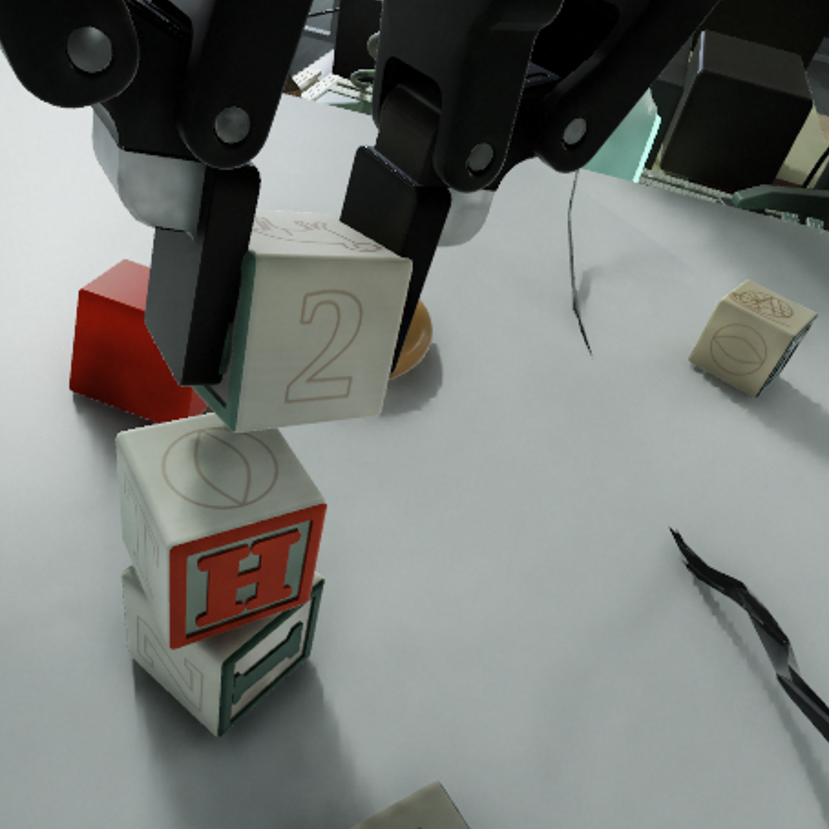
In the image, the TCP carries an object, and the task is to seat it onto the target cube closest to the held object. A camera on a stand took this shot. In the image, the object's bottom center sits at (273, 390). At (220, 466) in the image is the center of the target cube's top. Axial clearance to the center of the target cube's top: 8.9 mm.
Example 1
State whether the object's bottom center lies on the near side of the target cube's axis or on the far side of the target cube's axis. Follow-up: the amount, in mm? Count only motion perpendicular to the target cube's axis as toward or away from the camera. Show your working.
Bottom at (273, 390), target cube at (220, 466)
Gap along the axis ≈ 8.9 mm
Pushed straight on, it lands at (269, 425)
Its miss has a component of 43.8 px to the far side
Scale that way ≈ 3.57 px/mm
Offset = 43.8 / 3.57 = 12.3 mm
Final answer: Far side, 12.3 mm
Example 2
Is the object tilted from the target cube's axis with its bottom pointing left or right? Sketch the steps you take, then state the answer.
Bottom at (273, 390)
30 mm back along its center line: (296, 233)
If it were straight, that would be at (289, 247)
The difference has a component of 7.9 px right
At about 6.03 px/mm, that's 7.9 / 6.03 = 1.3 mm
Its rear end leans asin(1.3 / 30) = 2° that way, so its bottom points left
Final answer: Left
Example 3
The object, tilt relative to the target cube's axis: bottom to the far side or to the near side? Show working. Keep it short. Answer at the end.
Bottom at (273, 390)
30 mm back along its center line: (296, 233)
If it were straight, that would be at (289, 247)
The difference has a component of 20.7 px to the far side
At about 2.87 px/mm, that's 20.7 / 2.87 = 7.2 mm
Its rear end leans asin(7.2 / 30) = 14° that way, so its bottom points to the near side
Final answer: Near side
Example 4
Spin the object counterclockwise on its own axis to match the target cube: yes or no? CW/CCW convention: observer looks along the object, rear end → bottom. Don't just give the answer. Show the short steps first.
Across its bottom, its midline runs from (196, 397) to (342, 384)
Matched to the target cube, that would run from (195, 396) to (343, 385)
So it's rolled about 2° counterclockwise
Final answer: No
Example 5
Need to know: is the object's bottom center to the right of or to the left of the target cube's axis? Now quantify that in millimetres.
Right, 8.5 mm
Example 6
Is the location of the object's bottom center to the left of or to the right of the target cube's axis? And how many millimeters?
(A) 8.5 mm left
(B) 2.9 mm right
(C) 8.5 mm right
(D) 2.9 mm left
C
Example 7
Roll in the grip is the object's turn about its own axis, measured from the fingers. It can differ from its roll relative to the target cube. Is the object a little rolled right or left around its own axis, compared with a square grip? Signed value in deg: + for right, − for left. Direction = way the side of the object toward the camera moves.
3
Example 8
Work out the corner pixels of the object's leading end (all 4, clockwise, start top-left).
(165, 363), (305, 354), (383, 417), (231, 436)
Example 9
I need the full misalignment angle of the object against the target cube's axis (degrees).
14 degrees
